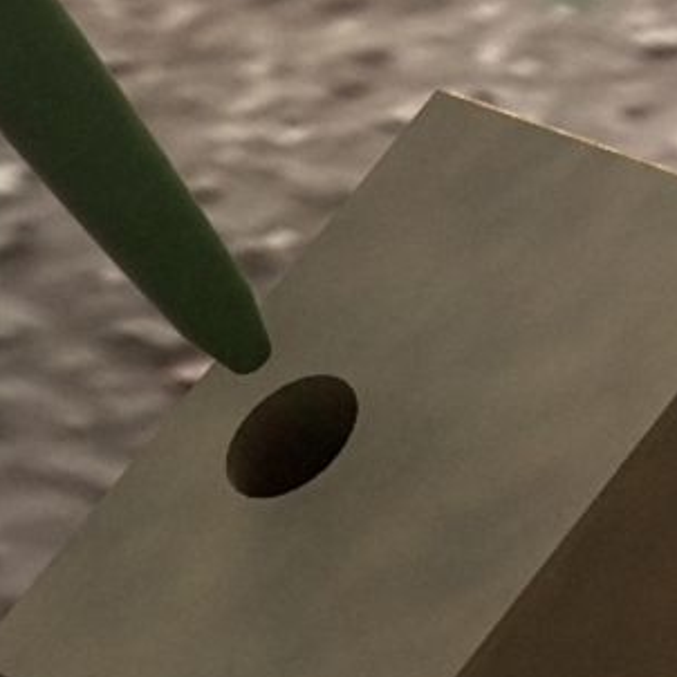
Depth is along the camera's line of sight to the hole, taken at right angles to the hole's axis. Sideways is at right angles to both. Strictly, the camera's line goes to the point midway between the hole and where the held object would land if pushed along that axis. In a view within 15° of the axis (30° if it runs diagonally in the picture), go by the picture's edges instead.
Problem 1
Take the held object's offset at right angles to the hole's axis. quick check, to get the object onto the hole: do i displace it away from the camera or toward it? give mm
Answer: toward the camera, 4.1 mm
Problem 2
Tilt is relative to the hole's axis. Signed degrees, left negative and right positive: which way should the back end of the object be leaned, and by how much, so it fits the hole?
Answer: -2.8°
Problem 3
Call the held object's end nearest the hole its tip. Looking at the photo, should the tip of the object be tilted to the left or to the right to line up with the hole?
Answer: To the right.
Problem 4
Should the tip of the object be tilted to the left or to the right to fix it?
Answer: The tip should be tilted to the right.
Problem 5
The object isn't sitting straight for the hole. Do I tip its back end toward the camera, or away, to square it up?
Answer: Away
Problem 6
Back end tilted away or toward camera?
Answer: toward
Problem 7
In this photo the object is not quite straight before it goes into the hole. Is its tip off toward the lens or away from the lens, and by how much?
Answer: Away from the lens, 5.7°
